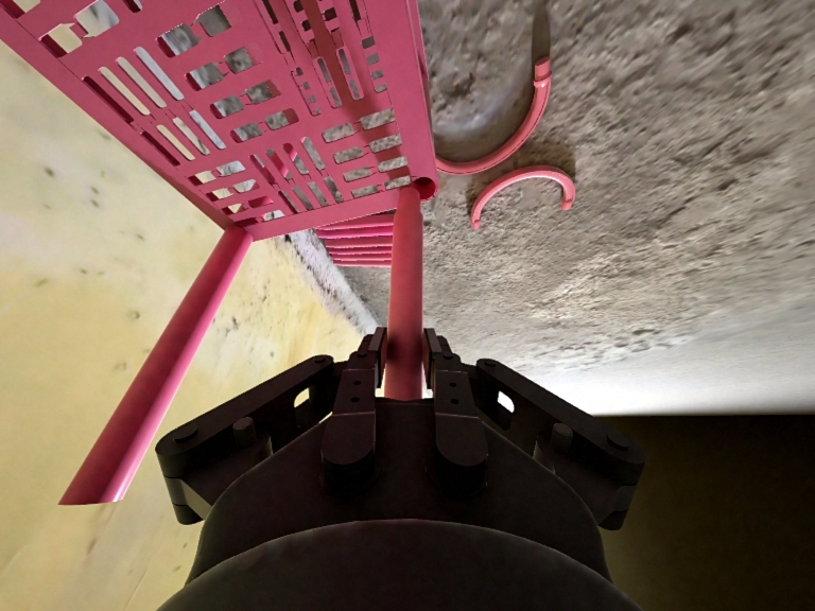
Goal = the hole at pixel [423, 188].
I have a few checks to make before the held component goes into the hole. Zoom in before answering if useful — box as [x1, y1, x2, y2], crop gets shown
[360, 140, 470, 250]
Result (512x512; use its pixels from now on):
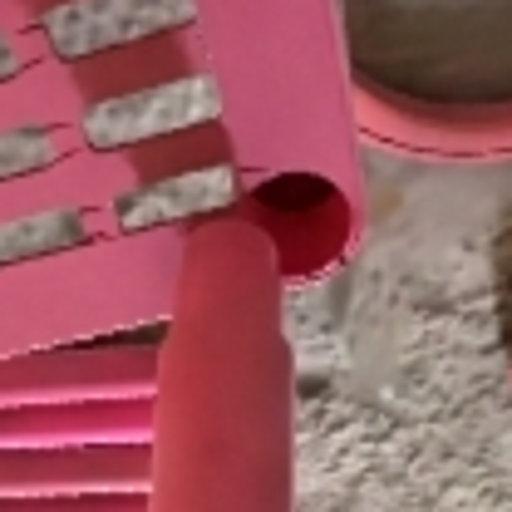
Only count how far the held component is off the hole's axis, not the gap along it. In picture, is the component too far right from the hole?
No
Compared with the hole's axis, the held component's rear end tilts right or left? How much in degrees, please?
1° left
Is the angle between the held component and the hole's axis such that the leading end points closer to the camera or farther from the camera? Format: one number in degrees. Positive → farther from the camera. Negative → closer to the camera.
-11
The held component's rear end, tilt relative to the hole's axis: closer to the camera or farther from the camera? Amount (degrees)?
11° farther
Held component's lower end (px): (229, 257)
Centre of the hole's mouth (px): (295, 226)
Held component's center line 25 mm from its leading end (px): (226, 365)
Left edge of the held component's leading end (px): (181, 258)
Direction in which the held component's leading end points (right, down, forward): [0.03, -0.94, 0.35]
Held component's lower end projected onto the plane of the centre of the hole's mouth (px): (230, 241)
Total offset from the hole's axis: 12.6 mm
